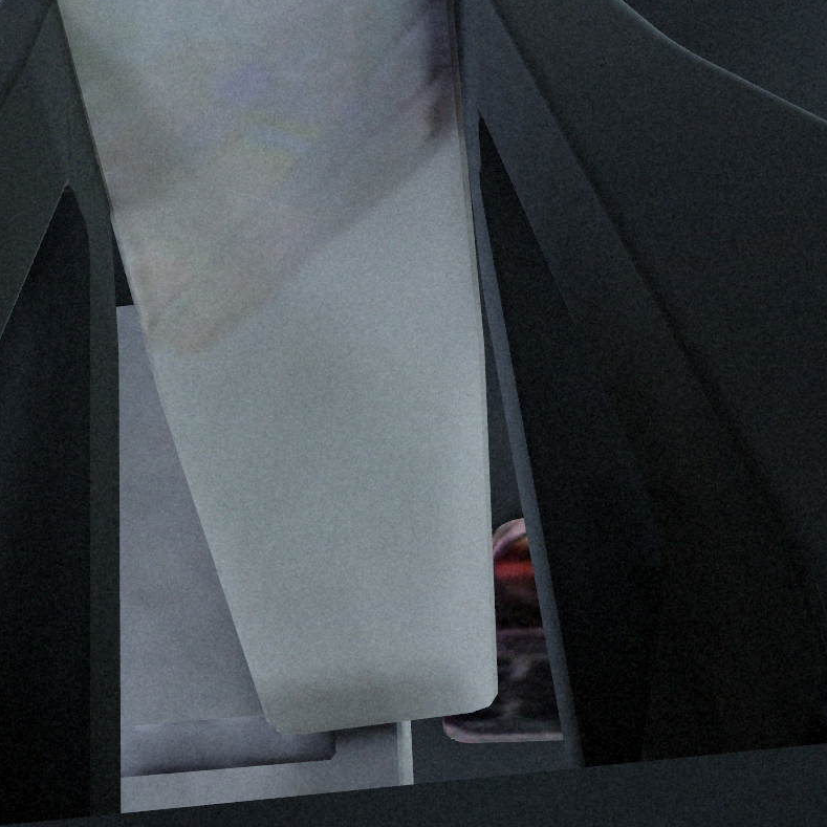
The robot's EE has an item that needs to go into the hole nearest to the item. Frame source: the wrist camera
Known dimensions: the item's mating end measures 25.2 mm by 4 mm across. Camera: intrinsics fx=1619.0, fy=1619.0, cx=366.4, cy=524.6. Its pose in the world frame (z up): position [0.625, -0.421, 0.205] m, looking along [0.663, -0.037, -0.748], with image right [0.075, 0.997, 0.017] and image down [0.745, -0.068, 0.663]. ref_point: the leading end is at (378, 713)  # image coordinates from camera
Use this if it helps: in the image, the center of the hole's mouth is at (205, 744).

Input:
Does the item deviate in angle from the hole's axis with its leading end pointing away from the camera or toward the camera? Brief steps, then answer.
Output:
Leading end at (378, 713)
50 mm back along its center line: (327, 389)
If it were straight, that would be at (318, 332)
The difference has a component of 52.4 px toward the camera
At about 6.84 px/mm, that's 52.4 / 6.84 = 7.7 mm
Its tail end leans asin(7.7 / 50) = 9° that way, so its leading end points away from the camera
Answer: Away

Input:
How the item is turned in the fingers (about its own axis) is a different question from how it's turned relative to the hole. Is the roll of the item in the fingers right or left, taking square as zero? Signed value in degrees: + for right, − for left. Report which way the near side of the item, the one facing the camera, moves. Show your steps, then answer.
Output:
Across its leading end, its midline runs from (276, 723) to (482, 702)
Square in the fingers, that would run from (276, 724) to (482, 702)
So it's rolled about 0°
Answer: 0

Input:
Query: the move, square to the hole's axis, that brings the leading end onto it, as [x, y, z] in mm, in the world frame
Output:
[0.7, -19.0, 1.1]

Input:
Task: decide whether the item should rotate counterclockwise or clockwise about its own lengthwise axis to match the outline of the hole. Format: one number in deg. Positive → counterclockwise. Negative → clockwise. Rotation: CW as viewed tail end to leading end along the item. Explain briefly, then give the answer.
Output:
Across its leading end, its midline runs from (276, 723) to (482, 702)
Matched to the hole, that would run from (276, 721) to (482, 705)
So it's rolled about 2° counterclockwise
Answer: -2

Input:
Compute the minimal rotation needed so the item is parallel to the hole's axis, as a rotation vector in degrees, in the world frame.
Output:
[0, -9, 1]

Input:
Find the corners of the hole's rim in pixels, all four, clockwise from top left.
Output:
(81, 730), (335, 708), (335, 759), (73, 781)

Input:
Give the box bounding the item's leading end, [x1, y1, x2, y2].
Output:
[275, 687, 484, 739]

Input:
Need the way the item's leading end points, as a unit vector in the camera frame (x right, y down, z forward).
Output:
[0.09, 0.63, 0.77]

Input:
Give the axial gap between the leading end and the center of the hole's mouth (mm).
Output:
1.4

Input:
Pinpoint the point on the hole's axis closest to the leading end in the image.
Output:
(203, 736)

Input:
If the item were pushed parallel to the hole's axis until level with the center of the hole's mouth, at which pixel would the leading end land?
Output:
(380, 721)
